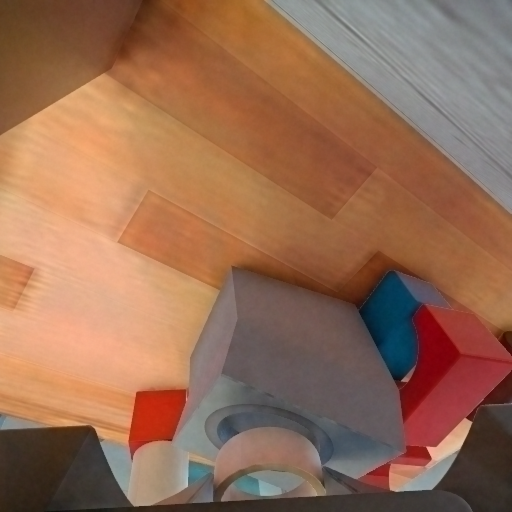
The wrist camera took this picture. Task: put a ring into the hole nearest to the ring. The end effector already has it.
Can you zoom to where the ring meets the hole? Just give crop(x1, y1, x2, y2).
crop(150, 302, 360, 512)
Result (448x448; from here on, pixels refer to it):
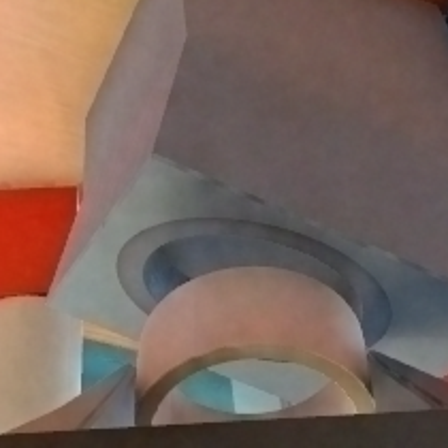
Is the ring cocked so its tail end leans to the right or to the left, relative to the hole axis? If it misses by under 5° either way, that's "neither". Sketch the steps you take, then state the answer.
Leading end at (251, 349)
10 mm back along its center line: (253, 402)
If it were straight, that would be at (241, 410)
The difference has a component of 10.7 px to the right
At about 6.05 px/mm, that's 10.7 / 6.05 = 1.8 mm
Its tail end leans asin(1.8 / 10) = 10° that way, so its leading end points to the left
=> right
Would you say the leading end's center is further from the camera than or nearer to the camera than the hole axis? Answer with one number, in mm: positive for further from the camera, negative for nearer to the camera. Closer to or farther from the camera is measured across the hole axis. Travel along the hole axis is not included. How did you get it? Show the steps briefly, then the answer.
Leading end at (251, 349), hole at (250, 296)
Gap along the axis ≈ 9.5 mm
Pushed straight in, it lands at (259, 296)
Its miss has a component of 2.2 px nearer to the camera
Scale that way ≈ 2.58 px/mm
Offset = 2.2 / 2.58 = 0.9 mm
=> -0.9
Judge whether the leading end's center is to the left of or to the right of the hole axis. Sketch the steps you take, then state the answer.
Leading end at (251, 349), hole at (250, 296)
Gap along the axis ≈ 9.5 mm
Pushed straight in, it lands at (259, 296)
Its miss has a component of 8.9 px to the right
Scale that way ≈ 5.39 px/mm
Offset = 8.9 / 5.39 = 1.7 mm
=> right
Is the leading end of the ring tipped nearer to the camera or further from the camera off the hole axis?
further
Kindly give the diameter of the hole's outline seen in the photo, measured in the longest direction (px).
224 px
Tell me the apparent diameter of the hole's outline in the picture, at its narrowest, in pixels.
107 px
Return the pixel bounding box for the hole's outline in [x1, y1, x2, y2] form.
[142, 234, 362, 350]
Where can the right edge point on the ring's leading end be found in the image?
(361, 355)
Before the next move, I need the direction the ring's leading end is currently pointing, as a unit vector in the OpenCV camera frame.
[-0.02, -0.38, 0.92]
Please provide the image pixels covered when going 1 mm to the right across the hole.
5.4
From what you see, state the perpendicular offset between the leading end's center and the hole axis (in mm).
1.8 mm
